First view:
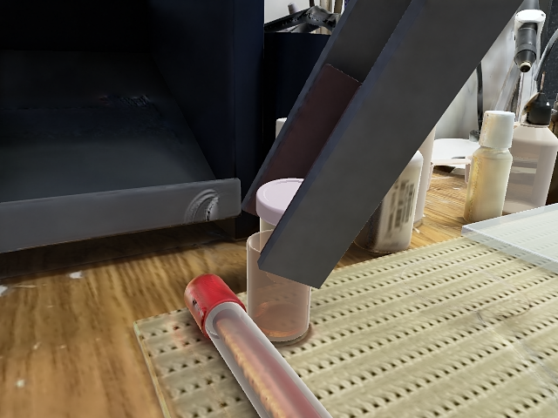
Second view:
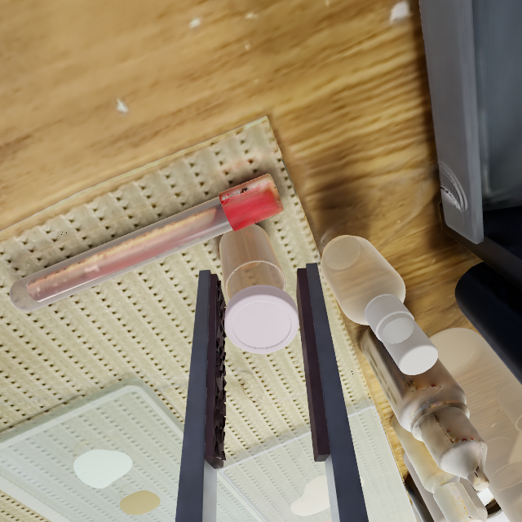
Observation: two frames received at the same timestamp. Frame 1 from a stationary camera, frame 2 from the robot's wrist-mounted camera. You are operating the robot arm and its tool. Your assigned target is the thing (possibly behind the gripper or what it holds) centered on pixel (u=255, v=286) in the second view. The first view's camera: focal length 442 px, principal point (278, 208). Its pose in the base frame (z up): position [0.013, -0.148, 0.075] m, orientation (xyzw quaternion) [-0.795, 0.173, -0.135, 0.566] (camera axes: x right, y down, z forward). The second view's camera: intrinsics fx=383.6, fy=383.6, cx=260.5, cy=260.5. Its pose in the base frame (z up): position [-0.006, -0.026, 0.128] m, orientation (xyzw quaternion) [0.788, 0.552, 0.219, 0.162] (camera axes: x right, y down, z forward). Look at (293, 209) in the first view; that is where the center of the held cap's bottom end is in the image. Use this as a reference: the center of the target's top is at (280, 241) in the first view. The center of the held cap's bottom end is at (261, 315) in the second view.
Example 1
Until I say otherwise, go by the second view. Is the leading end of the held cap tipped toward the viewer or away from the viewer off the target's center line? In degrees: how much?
4 degrees away
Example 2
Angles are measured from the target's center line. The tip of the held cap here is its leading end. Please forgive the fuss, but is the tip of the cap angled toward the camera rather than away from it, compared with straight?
No
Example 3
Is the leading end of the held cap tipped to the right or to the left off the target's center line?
right
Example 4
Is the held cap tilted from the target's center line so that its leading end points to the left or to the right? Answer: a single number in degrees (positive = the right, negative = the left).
9
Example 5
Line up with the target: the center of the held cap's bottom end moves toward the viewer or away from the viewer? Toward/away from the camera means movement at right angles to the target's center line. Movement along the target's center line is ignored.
toward
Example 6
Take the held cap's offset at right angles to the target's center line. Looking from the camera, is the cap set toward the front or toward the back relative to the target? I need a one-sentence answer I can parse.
It is set toward the back.
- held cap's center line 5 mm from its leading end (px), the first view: (294, 195)
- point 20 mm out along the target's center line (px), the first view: (281, 180)
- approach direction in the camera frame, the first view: [-0.02, 0.95, 0.32]
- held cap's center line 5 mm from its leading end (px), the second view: (261, 324)
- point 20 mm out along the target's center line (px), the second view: (266, 324)
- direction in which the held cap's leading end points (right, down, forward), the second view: [0.00, -0.48, 0.88]
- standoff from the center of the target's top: 10.4 mm
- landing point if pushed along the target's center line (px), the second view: (256, 296)
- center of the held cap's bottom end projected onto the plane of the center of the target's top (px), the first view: (293, 240)
